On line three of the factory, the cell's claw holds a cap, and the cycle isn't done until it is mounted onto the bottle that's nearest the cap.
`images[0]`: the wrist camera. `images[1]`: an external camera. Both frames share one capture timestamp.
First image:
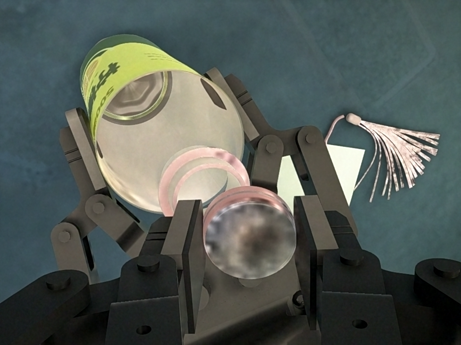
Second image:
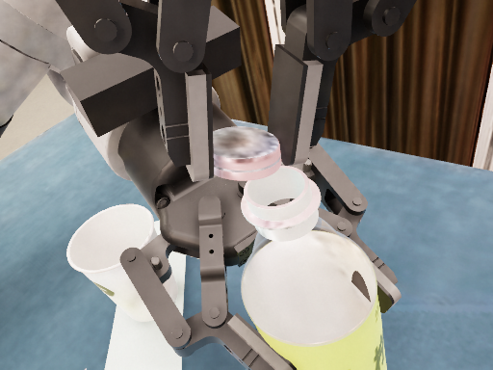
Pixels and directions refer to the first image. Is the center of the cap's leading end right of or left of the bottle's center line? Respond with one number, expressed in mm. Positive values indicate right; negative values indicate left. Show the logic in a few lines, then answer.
Leading end at (248, 227), bottle at (210, 200)
Gap along the axis ≈ 12.1 mm
Pushed straight on, it lands at (238, 212)
Its miss has a component of 27.3 px right
Scale that way ≈ 3.01 px/mm
Offset = 27.3 / 3.01 = 9.1 mm
Answer: 9.1
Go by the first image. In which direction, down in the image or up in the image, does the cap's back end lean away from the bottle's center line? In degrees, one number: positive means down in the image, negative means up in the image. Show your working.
Leading end at (248, 227)
10 mm back along its center line: (248, 244)
If it were straight, that would be at (257, 241)
The difference has a component of 2.7 px down in the image
At about 3.12 px/mm, that's 2.7 / 3.12 = 0.9 mm
Its back end leans asin(0.9 / 10) = 5° that way, so its leading end points up in the image
Answer: 5
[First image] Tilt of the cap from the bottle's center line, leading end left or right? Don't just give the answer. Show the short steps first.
Leading end at (248, 227)
10 mm back along its center line: (248, 244)
If it were straight, that would be at (257, 241)
The difference has a component of 8.8 px left
At about 3.34 px/mm, that's 8.8 / 3.34 = 2.6 mm
Its back end leans asin(2.6 / 10) = 15° that way, so its leading end points right
Answer: right
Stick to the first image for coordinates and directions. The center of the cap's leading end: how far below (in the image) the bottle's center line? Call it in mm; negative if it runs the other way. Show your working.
Leading end at (248, 227), bottle at (210, 200)
Gap along the axis ≈ 12.1 mm
Pushed straight on, it lands at (238, 212)
Its miss has a component of 14.7 px down in the image
Scale that way ≈ 2.85 px/mm
Offset = 14.7 / 2.85 = 5.2 mm
Answer: 5.2
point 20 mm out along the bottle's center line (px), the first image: (225, 225)
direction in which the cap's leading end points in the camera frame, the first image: [0.02, -0.40, 0.92]
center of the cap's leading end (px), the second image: (242, 161)
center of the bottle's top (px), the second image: (275, 185)
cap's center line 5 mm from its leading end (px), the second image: (242, 149)
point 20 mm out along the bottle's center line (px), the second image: (266, 142)
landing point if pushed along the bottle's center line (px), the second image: (249, 186)
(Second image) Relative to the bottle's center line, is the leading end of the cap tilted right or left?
left
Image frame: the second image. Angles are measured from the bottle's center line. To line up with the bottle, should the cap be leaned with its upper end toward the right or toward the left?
Its upper end should be leaned toward the left.
